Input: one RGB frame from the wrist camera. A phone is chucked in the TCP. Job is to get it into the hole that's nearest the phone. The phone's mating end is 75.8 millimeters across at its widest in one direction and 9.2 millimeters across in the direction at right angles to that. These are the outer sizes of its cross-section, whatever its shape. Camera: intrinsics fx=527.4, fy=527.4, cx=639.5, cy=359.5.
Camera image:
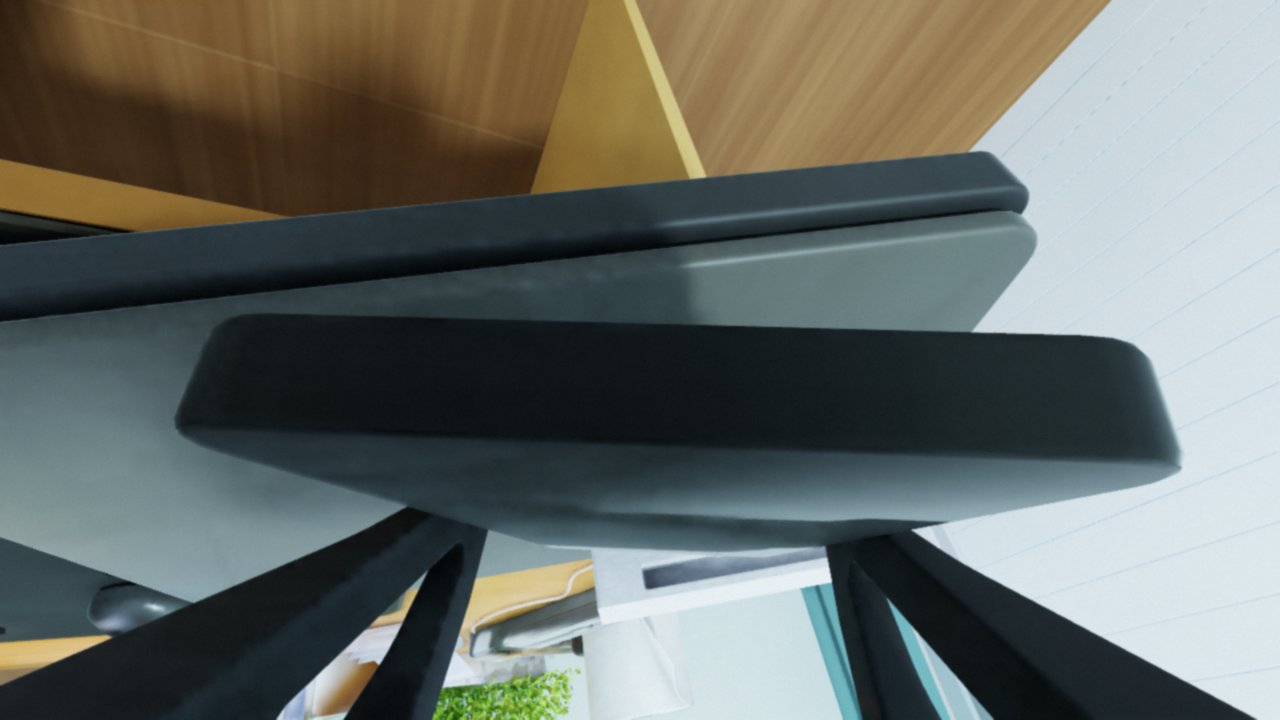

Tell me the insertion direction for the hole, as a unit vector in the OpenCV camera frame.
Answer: [0.00, 0.60, 0.80]

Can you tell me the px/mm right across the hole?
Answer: 2.6

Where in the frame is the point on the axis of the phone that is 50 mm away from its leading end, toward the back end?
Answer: (657, 526)

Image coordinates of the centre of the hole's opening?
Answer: (738, 559)

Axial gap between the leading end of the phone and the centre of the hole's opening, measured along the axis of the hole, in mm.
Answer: 25.9 mm

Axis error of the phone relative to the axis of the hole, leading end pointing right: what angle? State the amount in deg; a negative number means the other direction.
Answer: -3

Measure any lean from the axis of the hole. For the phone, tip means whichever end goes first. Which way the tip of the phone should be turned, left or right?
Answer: It should be turned to the right.

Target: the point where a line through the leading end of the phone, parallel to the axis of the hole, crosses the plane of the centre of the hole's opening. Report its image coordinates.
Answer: (655, 560)

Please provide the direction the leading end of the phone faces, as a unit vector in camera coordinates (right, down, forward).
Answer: [0.03, 0.38, 0.92]

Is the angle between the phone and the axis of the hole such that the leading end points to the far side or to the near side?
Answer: Far side

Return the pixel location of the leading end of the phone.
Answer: (657, 539)

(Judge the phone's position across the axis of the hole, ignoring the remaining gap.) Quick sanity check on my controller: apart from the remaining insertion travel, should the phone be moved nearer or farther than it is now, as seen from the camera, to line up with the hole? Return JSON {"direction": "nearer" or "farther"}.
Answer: {"direction": "farther"}

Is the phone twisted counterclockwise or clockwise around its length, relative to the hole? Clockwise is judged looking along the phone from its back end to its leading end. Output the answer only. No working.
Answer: Clockwise

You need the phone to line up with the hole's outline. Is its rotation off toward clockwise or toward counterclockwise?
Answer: It's off toward clockwise.

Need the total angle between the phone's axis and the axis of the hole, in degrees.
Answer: 15 degrees

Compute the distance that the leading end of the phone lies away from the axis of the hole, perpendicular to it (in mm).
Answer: 32.7 mm
